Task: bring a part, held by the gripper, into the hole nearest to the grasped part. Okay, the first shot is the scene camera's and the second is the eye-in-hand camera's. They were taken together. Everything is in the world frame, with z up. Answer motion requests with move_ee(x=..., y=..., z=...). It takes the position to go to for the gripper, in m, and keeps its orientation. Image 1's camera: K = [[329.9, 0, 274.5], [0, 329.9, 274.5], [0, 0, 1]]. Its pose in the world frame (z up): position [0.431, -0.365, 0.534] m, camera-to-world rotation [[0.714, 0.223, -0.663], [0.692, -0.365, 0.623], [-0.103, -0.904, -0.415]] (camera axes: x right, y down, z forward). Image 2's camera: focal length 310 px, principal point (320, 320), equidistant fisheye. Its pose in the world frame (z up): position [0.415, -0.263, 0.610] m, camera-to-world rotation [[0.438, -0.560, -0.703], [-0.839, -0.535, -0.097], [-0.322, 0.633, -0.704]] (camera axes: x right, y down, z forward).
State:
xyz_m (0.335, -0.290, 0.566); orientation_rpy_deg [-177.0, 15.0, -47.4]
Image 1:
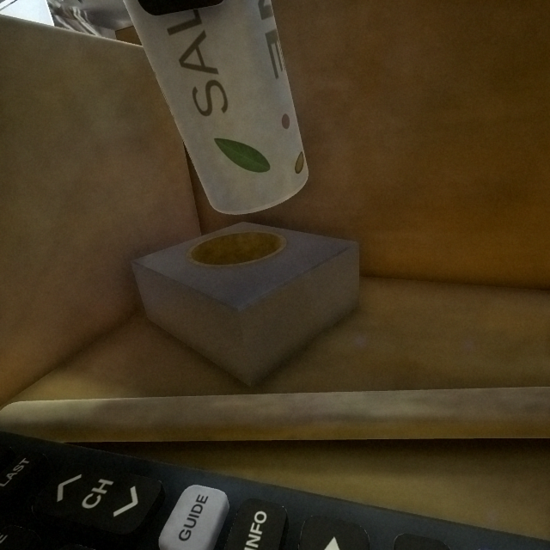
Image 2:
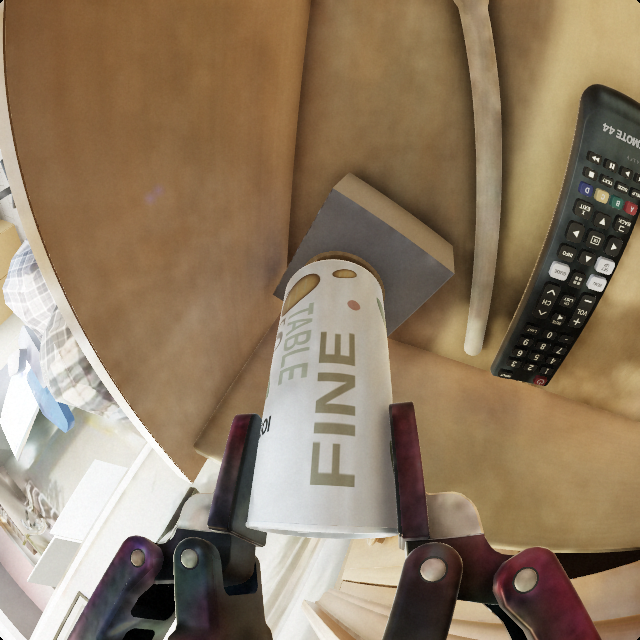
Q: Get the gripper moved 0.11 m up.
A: move_ee(x=0.335, y=-0.290, z=0.676)
